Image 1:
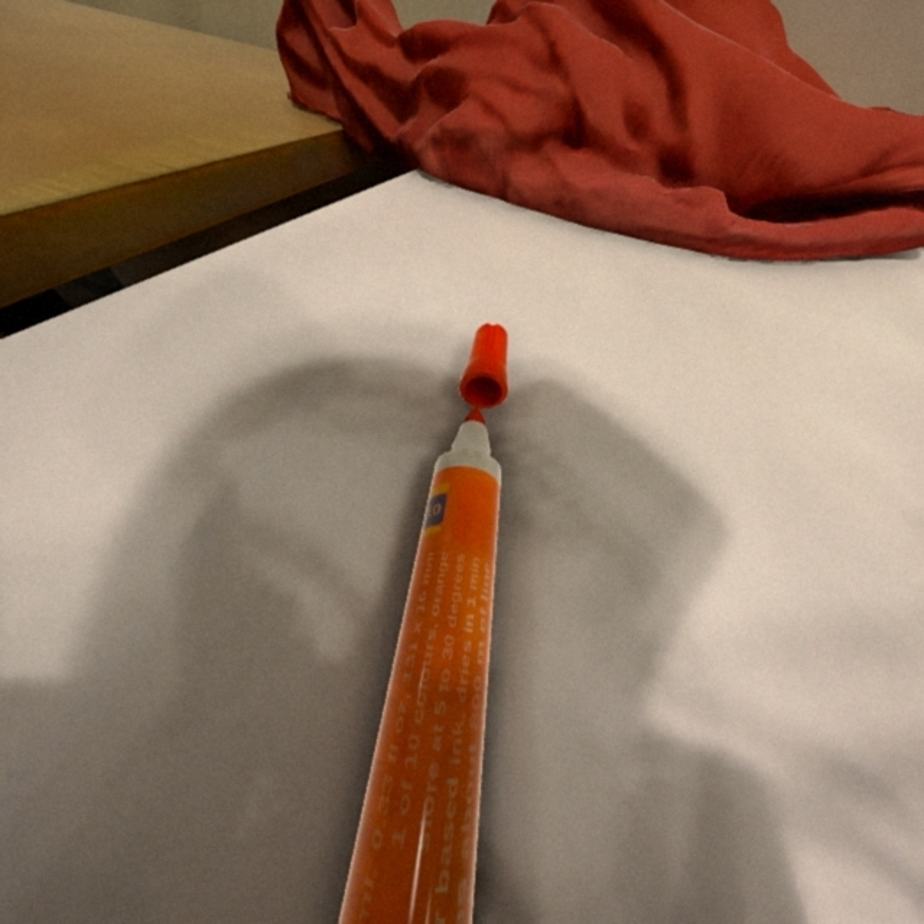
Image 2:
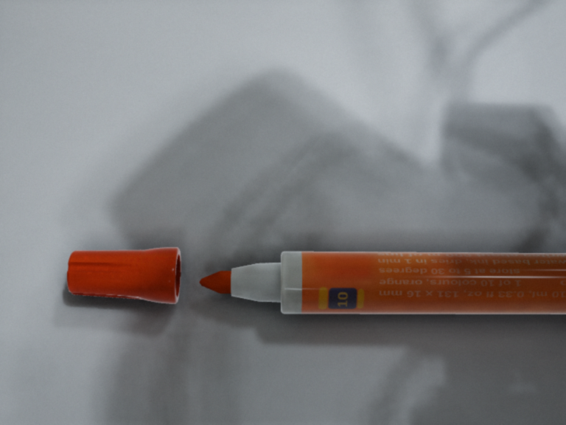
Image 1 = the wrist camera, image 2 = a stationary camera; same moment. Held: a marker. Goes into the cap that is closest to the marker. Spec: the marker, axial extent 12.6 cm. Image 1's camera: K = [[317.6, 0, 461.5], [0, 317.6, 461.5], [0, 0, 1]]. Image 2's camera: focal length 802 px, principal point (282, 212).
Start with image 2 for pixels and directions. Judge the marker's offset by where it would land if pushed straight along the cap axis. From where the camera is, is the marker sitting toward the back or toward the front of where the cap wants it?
back

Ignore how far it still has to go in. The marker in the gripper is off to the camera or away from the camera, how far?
Away from the camera, 1.1 mm.

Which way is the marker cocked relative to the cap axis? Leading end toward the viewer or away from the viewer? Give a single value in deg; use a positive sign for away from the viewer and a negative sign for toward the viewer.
1

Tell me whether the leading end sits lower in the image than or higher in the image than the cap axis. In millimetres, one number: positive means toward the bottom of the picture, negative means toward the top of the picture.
1.5

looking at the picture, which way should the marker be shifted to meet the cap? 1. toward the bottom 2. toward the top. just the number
2

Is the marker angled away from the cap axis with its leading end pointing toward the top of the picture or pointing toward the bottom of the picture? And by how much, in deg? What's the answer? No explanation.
down, 1°
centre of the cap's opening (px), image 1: (483, 391)
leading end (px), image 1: (476, 408)
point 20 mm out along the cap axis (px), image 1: (475, 444)
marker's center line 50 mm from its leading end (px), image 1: (452, 584)
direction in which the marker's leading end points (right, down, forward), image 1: [0.12, -0.80, 0.59]
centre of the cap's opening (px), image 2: (178, 275)
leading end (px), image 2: (199, 282)
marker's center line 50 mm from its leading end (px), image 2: (388, 282)
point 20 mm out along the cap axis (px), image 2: (254, 277)
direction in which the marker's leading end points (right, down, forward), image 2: [-1.00, 0.00, 0.00]
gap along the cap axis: 5.5 mm
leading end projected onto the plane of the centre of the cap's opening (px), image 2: (178, 281)
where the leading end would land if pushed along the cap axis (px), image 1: (478, 395)

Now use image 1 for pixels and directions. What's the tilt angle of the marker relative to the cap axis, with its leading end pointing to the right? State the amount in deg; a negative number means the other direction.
-1

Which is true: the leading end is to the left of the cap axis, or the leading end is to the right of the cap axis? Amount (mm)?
left, 1.1 mm

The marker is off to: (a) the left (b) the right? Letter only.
a
